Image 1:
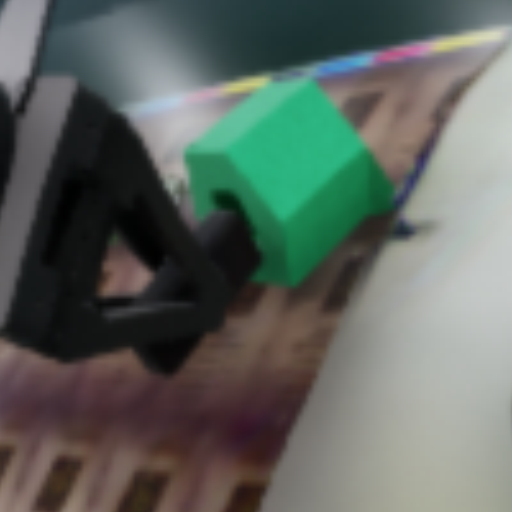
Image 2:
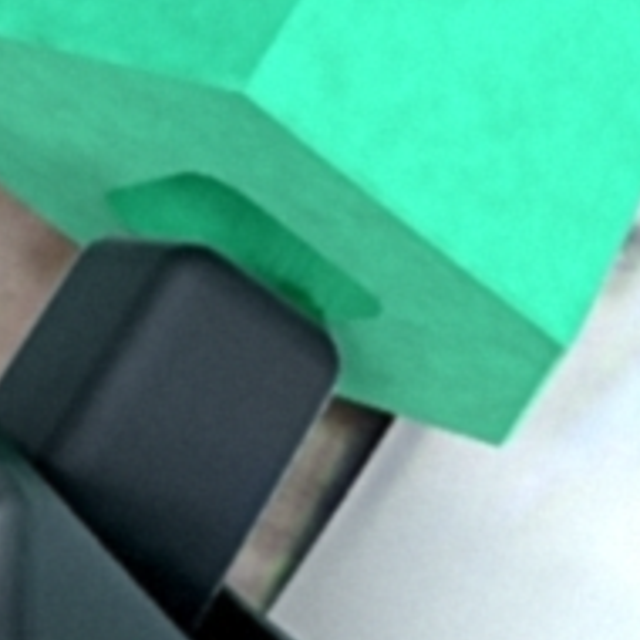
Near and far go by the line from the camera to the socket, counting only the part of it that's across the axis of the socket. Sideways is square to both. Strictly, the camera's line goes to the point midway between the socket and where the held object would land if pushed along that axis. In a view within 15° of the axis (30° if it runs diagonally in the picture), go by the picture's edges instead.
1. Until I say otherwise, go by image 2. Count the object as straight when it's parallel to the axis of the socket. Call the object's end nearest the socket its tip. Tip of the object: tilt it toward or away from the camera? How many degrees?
Away, 5°

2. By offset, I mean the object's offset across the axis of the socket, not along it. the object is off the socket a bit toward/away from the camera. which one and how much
away, 4.2 mm

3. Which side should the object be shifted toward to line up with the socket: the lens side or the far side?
the lens side

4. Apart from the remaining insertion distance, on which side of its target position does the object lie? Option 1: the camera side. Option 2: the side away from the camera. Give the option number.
2
